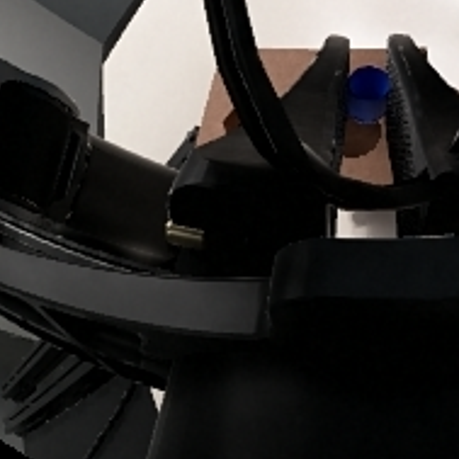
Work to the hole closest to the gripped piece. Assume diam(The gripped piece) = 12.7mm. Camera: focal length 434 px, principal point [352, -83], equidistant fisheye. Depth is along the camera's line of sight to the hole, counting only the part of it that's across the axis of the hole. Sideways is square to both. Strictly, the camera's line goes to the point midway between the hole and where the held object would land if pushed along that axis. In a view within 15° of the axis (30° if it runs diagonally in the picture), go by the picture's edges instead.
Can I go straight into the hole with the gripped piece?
No. Swing the gripped piece's back end 15° left, pivoting on its leading end. Move the gripped piece 7.1 mm left. Then slide it straight in.
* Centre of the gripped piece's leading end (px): [366, 109]
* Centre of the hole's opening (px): [354, 132]
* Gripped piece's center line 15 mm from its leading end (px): [369, 85]
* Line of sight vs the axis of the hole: 21°
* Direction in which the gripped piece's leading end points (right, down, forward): [-0.02, 0.78, 0.62]
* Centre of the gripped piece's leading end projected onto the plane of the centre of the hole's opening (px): [373, 121]
